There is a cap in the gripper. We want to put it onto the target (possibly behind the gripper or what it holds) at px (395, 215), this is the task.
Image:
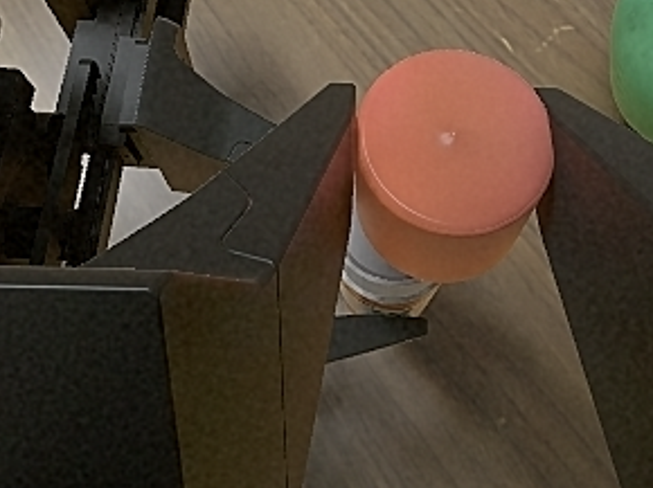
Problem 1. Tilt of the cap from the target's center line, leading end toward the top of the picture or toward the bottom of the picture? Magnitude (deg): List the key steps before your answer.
Leading end at (439,195)
20 mm back along its center line: (451,147)
If it were straight, that would be at (452,160)
The difference has a component of 14.0 px toward the top of the picture
At about 7.07 px/mm, that's 14.0 / 7.07 = 2.0 mm
Its upper end leans asin(2.0 / 20) = 6° that way, so its leading end points toward the bottom of the picture
Answer: down, 6 degrees
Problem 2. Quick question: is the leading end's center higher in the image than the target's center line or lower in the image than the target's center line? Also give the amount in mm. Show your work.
Leading end at (439,195), target at (395,215)
Gap along the axis ≈ 17.6 mm
Pushed straight on, it lands at (430,218)
Its miss has a component of 2.4 px toward the bottom of the picture
Scale that way ≈ 5.5 px/mm
Offset = 2.4 / 5.5 = 0.4 mm
Answer: lower, 0.4 mm
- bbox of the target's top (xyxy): [328, 151, 461, 286]
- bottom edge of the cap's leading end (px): (444,283)
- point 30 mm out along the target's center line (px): (402,172)
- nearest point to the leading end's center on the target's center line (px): (398,192)
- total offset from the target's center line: 6.6 mm
